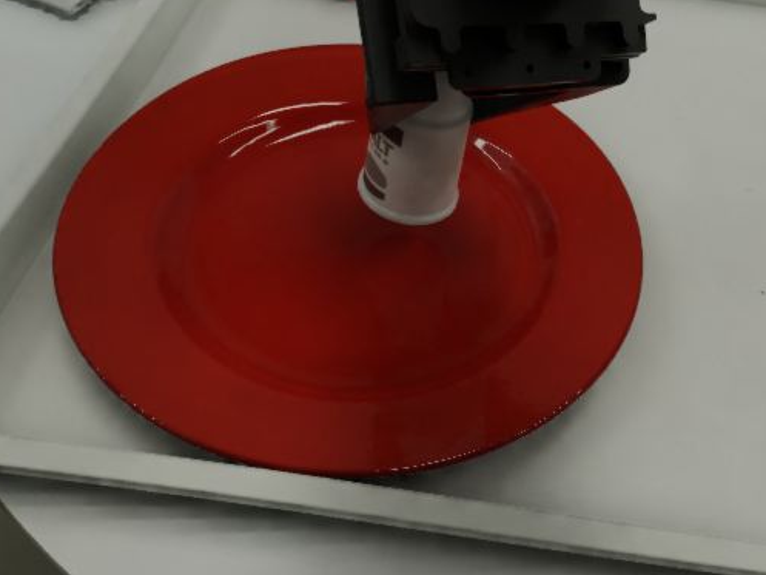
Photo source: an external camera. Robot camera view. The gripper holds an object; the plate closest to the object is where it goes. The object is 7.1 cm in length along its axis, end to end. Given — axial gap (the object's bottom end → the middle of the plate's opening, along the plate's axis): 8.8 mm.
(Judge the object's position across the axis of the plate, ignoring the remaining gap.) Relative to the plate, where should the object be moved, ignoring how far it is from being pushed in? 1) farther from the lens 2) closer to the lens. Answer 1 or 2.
2
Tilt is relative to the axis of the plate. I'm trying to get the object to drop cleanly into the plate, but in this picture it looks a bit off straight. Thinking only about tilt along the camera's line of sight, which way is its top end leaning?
Away from the camera
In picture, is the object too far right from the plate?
Yes
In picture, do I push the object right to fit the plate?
No
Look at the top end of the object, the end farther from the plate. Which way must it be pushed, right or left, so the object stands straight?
Left
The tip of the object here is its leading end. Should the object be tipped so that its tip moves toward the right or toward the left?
Its tip should move toward the right.
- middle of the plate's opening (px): (367, 220)
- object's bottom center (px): (408, 190)
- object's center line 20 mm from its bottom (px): (415, 154)
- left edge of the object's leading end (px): (357, 184)
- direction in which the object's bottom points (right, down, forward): [-0.20, 0.62, 0.76]
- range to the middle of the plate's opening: 32.0 cm
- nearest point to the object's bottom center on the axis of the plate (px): (367, 206)
